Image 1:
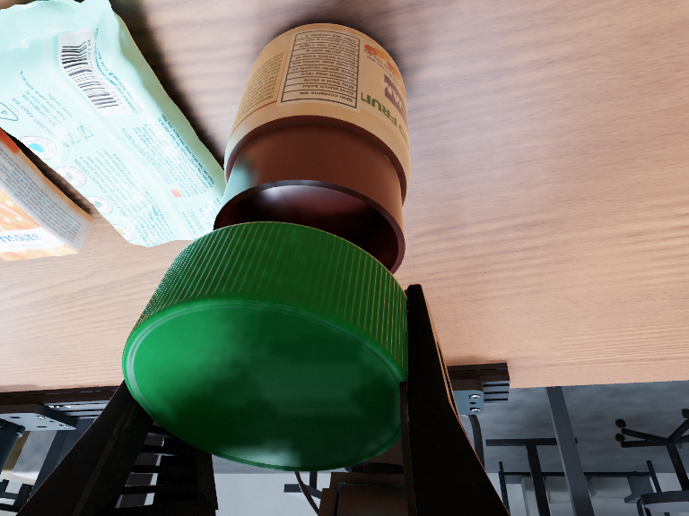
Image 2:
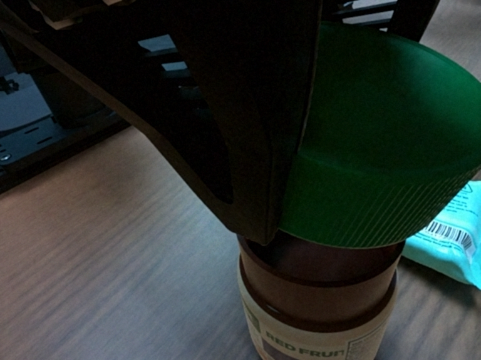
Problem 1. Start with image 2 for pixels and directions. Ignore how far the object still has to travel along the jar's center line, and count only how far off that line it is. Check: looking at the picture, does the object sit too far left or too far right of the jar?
Too far right

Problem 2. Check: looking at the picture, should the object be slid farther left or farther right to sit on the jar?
Farther left

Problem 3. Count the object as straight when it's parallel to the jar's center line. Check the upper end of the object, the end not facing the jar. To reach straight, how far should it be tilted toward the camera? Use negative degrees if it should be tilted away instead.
-8°

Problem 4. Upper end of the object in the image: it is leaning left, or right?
right

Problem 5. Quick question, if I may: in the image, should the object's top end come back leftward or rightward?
It should come back 13° leftward.

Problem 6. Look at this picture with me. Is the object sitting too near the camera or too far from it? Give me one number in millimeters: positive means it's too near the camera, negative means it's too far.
-2.5 mm
